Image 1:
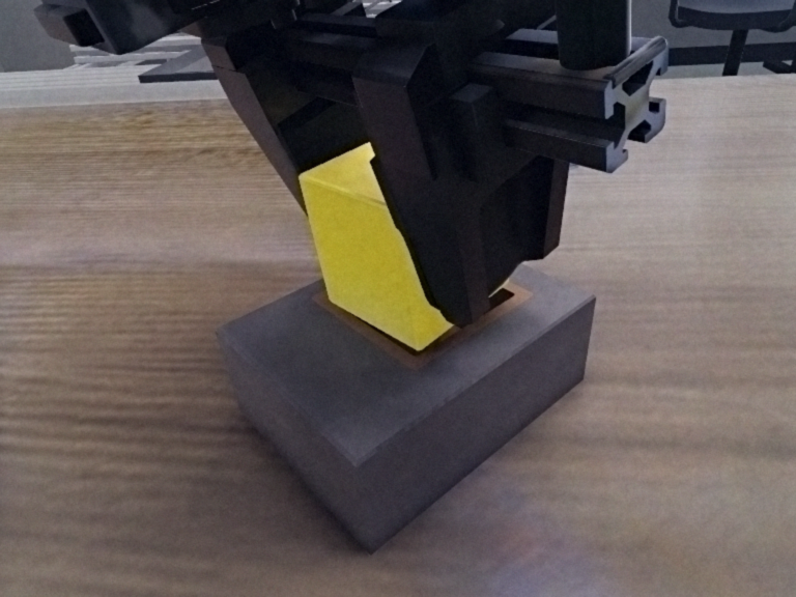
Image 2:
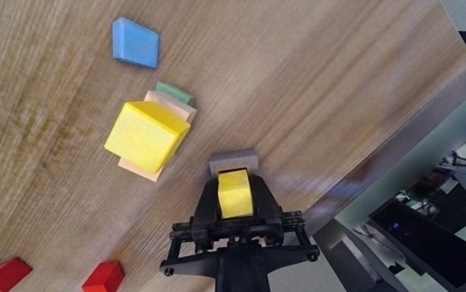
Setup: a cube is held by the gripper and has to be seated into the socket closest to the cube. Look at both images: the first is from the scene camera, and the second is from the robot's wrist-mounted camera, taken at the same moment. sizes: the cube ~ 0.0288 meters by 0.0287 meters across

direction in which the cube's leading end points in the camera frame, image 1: [0.13, 0.80, 0.58]
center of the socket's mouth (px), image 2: [234, 181]
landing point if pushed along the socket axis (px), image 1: [418, 297]
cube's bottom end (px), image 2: [234, 182]
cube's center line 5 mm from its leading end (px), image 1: [415, 274]
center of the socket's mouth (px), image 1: [420, 295]
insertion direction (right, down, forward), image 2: [-0.04, -0.30, 0.95]
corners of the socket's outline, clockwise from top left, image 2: [218, 171], [246, 167], [249, 191], [222, 195]

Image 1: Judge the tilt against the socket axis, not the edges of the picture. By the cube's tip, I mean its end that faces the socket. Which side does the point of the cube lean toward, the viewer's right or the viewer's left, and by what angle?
The viewer's right, 4°

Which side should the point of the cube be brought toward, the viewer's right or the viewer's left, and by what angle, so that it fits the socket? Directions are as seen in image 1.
The viewer's left, 4°
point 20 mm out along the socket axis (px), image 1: [415, 214]
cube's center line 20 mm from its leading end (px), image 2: [235, 195]
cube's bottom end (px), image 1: [418, 292]

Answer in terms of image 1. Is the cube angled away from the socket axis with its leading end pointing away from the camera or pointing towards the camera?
away

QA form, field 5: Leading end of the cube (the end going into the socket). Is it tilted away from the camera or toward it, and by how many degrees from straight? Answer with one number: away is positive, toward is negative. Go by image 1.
2°

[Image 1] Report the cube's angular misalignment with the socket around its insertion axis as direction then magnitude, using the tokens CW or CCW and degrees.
CCW 3

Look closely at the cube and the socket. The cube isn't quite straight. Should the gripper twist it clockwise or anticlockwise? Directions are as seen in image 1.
clockwise
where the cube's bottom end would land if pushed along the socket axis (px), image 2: [234, 182]
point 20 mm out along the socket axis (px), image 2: [235, 192]
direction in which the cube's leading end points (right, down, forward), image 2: [-0.04, -0.37, 0.93]
